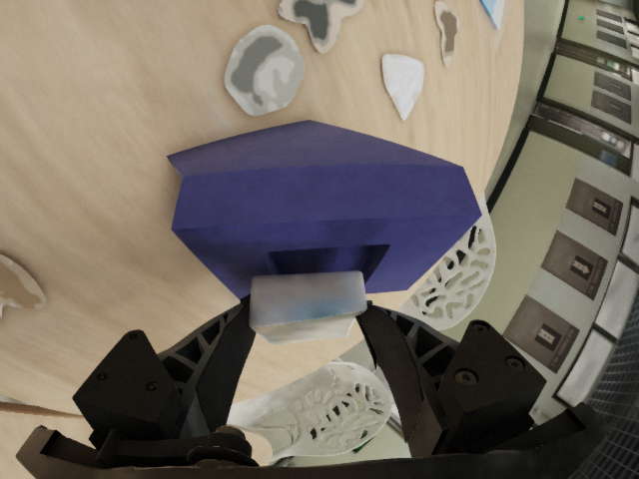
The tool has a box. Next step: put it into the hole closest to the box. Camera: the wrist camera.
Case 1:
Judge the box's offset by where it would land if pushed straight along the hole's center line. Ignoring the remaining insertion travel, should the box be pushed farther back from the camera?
No.
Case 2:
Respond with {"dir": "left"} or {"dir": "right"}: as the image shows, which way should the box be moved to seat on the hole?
{"dir": "right"}
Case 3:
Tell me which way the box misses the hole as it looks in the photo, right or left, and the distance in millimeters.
Left, 9.2 millimeters
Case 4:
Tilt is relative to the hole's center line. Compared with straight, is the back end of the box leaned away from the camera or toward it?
Toward the camera
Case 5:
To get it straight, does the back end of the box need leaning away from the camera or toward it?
Away from the camera
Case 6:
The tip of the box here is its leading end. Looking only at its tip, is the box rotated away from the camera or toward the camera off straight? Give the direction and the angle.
Away from the camera, 6°
